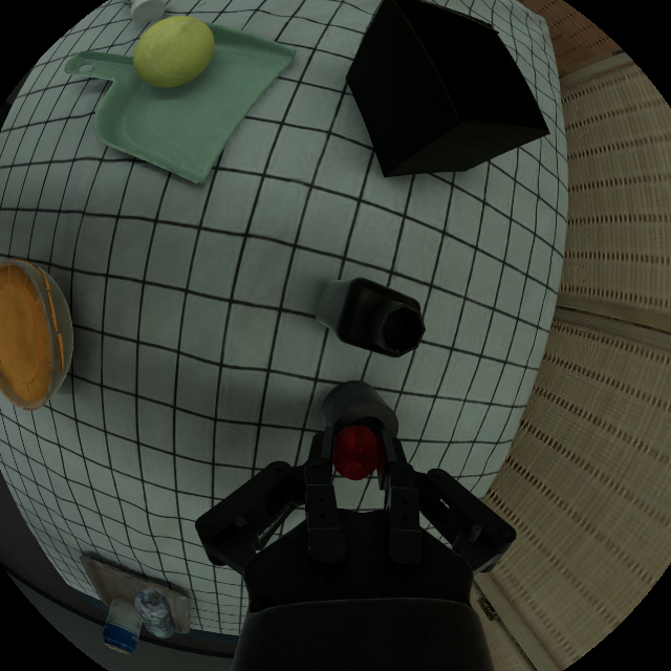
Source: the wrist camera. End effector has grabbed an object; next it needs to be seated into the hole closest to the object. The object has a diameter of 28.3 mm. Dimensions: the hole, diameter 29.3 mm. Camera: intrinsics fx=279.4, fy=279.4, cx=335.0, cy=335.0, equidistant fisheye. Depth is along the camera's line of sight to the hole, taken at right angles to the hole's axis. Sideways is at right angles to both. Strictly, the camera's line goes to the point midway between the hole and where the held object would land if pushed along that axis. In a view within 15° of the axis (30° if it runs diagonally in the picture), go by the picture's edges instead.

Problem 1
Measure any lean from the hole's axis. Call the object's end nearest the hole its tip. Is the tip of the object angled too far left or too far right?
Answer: Too far right
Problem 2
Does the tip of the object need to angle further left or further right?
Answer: Further left
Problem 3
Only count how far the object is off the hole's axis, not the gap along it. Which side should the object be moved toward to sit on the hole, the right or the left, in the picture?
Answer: right
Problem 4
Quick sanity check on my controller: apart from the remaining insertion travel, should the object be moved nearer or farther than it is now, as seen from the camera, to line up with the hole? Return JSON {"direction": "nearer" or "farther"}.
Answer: {"direction": "farther"}
